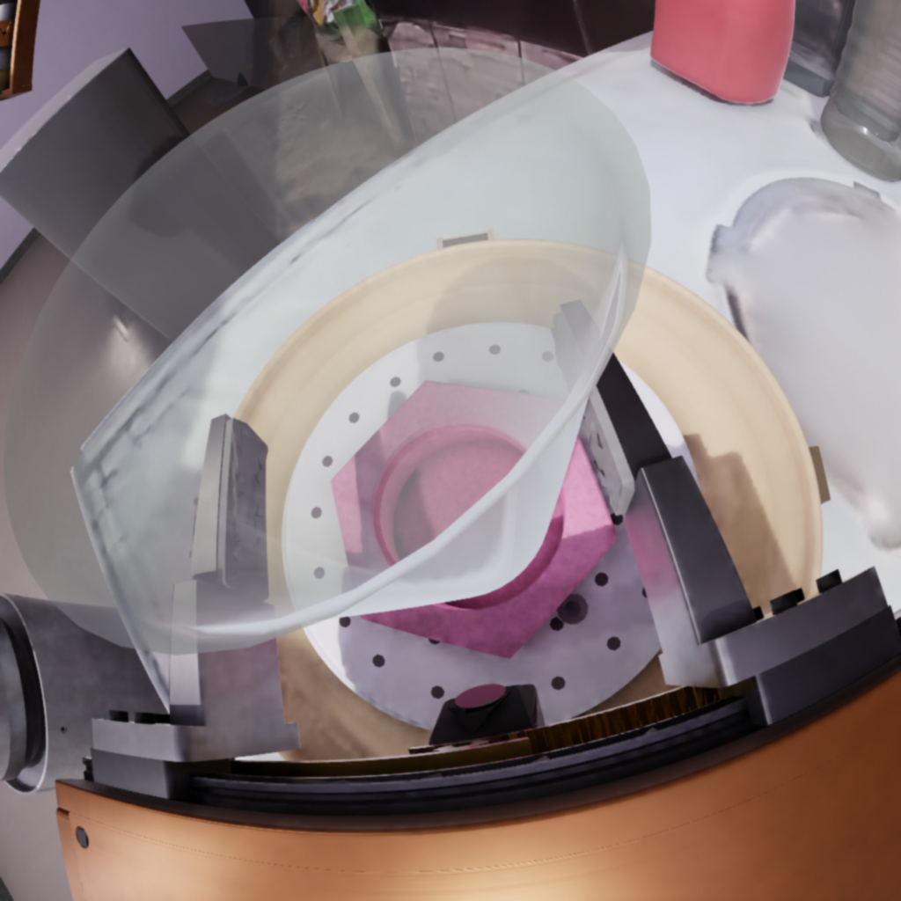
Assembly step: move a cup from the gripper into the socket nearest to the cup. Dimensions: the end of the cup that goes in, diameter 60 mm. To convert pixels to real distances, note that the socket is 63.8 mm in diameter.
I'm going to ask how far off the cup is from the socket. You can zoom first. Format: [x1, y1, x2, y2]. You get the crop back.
[110, 180, 670, 740]
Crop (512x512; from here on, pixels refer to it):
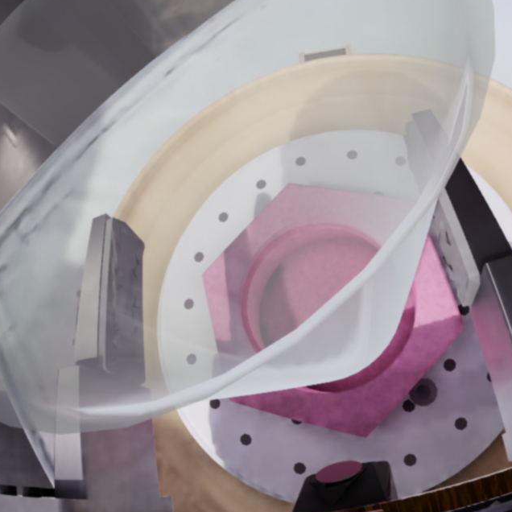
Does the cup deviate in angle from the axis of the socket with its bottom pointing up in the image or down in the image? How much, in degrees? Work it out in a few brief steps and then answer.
Bottom at (320, 299)
50 mm back along its center line: (272, 245)
If it were straight, that would be at (279, 253)
The difference has a component of 9.3 px up in the image
At about 4.17 px/mm, that's 9.3 / 4.17 = 2.2 mm
Its tail end leans asin(2.2 / 50) = 3° that way, so its bottom points down in the image
Answer: 3° down
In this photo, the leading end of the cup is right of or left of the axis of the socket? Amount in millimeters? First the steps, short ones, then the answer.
Bottom at (320, 299), socket at (323, 300)
Gap along the axis ≈ 4.9 mm
Pushed straight in, it lands at (322, 302)
Its miss has a component of 1.3 px left
Scale that way ≈ 2.85 px/mm
Offset = 1.3 / 2.85 = 0.5 mm
Answer: 0.5 mm left
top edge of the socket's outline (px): (323, 215)
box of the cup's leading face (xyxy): [244, 225, 402, 381]
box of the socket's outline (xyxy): [237, 215, 416, 392]
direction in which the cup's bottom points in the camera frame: [0.23, 0.36, 0.90]
